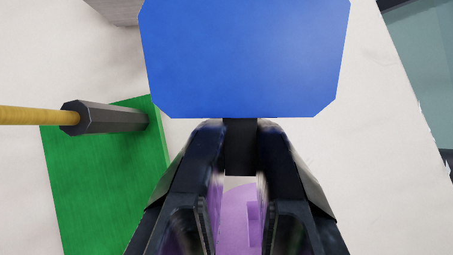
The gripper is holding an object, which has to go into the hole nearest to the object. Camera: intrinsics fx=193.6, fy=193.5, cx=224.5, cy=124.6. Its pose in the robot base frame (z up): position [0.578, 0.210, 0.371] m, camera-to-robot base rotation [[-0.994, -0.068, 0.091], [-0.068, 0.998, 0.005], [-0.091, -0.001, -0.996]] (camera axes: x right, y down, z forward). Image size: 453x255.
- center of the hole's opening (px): (262, 220)
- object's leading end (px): (240, 160)
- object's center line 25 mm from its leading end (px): (240, 105)
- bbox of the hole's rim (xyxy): [246, 199, 285, 247]
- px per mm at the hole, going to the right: 2.1
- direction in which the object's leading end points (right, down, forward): [0.04, 0.94, 0.35]
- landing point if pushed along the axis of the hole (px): (247, 219)
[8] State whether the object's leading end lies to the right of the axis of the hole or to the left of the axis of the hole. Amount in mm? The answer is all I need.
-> 7.6 mm left
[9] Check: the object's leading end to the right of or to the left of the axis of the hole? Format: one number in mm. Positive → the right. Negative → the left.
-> -7.6
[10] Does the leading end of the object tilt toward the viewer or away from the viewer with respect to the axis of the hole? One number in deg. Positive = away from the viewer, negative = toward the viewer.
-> 0
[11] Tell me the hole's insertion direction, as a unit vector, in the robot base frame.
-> [-0.16, 0.93, -0.34]
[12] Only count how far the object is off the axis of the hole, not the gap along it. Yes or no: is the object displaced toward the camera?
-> No
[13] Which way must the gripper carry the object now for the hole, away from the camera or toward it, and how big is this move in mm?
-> Toward the camera, 1.1 mm.
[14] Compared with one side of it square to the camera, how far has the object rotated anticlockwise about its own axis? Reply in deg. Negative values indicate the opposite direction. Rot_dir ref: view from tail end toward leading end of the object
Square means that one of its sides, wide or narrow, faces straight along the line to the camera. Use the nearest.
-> -1
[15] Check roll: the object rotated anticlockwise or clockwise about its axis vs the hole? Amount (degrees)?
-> 1 degree clockwise
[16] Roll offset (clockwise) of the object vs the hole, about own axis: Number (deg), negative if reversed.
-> 1
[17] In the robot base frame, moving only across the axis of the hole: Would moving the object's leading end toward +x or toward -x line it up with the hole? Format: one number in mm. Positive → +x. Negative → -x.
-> -7.5
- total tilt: 5 degrees
